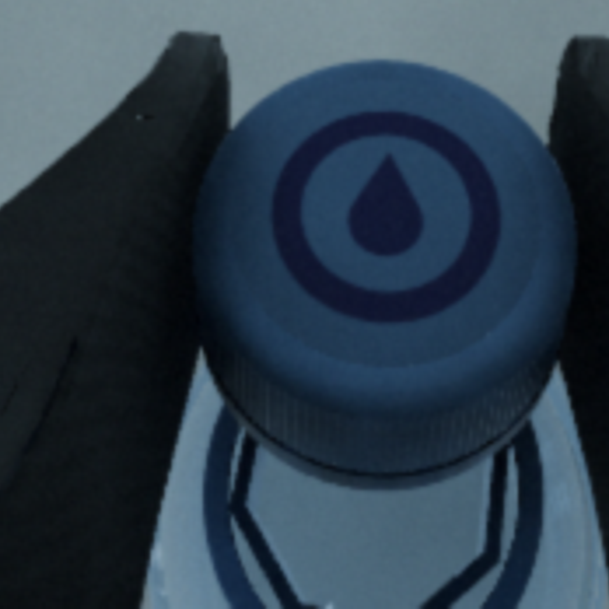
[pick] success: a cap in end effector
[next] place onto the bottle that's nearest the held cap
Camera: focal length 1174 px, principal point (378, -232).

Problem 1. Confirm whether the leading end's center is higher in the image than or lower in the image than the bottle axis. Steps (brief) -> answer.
Leading end at (380, 292), bottle at (371, 468)
Gap along the axis ≈ 11.8 mm
Pushed straight on, it lands at (380, 319)
Its miss has a component of 149.6 px up in the image
Scale that way ≈ 12.26 px/mm
Offset = 149.6 / 12.26 = 12.2 mm
Answer: higher

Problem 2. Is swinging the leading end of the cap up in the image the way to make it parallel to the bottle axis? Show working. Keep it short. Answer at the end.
Leading end at (380, 292)
10 mm back along its center line: (384, 231)
If it were straight, that would be at (379, 265)
The difference has a component of 35.0 px up in the image
At about 13.1 px/mm, that's 35.0 / 13.1 = 2.7 mm
Its tail end leans asin(2.7 / 10) = 16° that way, so its leading end points down in the image
Answer: yes

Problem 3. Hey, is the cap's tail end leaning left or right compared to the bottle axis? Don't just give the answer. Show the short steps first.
Leading end at (380, 292)
10 mm back along its center line: (384, 231)
If it were straight, that would be at (379, 265)
The difference has a component of 5.2 px right
At about 12.46 px/mm, that's 5.2 / 12.46 = 0.4 mm
Its tail end leans asin(0.4 / 10) = 2° that way, so its leading end points left
Answer: right

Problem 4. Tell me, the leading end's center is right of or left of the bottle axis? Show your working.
Leading end at (380, 292), bottle at (371, 468)
Gap along the axis ≈ 11.8 mm
Pushed straight on, it lands at (380, 319)
Its miss has a component of 9.5 px right
Scale that way ≈ 10.92 px/mm
Offset = 9.5 / 10.92 = 0.9 mm
Answer: right

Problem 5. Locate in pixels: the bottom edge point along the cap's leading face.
(382, 493)

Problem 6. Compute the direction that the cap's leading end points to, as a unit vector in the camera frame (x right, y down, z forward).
[-0.03, 0.78, 0.63]

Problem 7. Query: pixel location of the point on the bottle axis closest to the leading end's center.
(369, 455)
